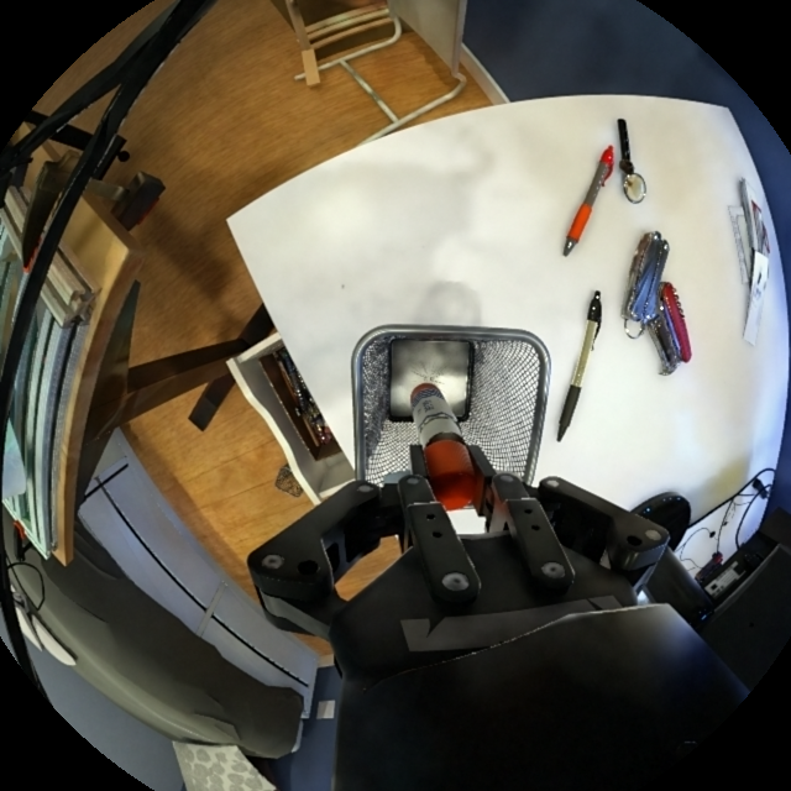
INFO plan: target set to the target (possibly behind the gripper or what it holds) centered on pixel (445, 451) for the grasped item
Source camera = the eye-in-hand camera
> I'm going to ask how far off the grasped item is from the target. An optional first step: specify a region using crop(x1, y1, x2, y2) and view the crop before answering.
crop(360, 400, 490, 530)
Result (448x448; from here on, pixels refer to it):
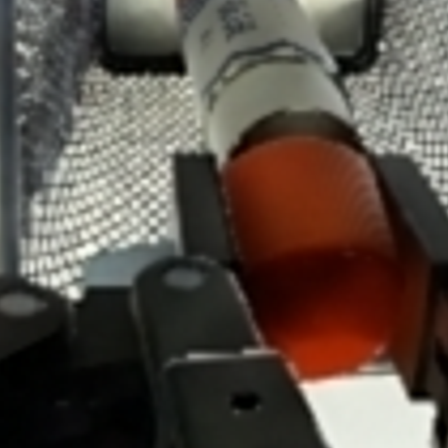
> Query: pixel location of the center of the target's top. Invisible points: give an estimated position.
[296, 177]
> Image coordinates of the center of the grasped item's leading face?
[292, 210]
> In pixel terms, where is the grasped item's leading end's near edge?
[267, 141]
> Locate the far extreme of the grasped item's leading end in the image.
[314, 272]
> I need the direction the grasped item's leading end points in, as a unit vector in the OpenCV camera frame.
[-0.01, -0.44, 0.90]
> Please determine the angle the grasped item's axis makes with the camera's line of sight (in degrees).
39
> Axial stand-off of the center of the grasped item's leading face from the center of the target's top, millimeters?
4.1 mm
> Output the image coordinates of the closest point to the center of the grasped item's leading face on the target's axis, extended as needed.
[300, 189]
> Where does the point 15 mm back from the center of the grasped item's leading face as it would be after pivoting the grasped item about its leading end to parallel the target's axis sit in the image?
[308, 260]
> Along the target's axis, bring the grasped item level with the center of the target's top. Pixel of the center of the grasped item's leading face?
[288, 198]
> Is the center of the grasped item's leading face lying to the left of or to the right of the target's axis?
Left
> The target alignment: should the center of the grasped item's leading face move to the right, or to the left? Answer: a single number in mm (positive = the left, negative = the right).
-2.2
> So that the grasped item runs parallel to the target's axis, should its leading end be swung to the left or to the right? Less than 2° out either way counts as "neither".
Left
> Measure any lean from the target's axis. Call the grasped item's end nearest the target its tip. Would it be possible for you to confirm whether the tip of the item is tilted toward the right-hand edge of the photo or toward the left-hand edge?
It is tilted toward the right-hand edge.
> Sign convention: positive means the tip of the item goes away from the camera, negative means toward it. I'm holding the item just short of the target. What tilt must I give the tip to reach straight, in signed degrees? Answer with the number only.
9
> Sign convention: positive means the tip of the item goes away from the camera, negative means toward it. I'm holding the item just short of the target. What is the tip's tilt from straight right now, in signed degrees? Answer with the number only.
-9
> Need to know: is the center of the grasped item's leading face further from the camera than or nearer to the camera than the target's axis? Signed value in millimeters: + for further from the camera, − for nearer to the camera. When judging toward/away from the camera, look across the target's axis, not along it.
3.0
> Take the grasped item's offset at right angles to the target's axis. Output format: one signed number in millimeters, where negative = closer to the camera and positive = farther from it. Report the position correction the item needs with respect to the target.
-3.0
